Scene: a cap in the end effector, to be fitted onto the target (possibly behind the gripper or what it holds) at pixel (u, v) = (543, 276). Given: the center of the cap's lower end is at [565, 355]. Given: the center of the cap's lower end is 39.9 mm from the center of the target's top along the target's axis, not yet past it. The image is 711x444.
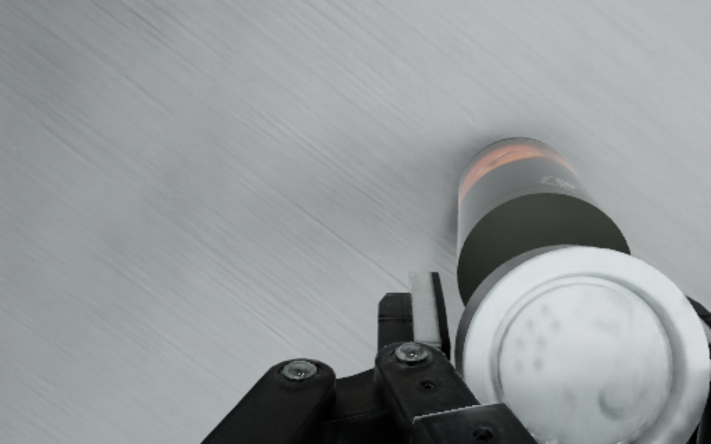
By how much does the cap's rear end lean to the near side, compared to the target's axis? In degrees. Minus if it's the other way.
13
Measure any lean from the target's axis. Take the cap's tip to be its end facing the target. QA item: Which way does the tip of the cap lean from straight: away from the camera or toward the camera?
The tip leans 13° away from the camera.
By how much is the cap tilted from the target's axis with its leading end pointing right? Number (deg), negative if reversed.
-11
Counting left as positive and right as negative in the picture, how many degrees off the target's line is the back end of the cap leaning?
-11°
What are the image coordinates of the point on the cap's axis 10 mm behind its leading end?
[581, 367]
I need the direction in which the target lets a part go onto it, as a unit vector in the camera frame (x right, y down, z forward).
[0.15, -0.28, 0.95]
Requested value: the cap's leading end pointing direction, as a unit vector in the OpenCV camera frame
[0.03, -0.01, 1.00]
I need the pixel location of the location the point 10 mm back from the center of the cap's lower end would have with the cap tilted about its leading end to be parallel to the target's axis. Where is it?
[574, 382]
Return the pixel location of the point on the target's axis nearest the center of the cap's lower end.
[566, 352]
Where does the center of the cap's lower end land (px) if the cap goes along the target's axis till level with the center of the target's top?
[542, 278]
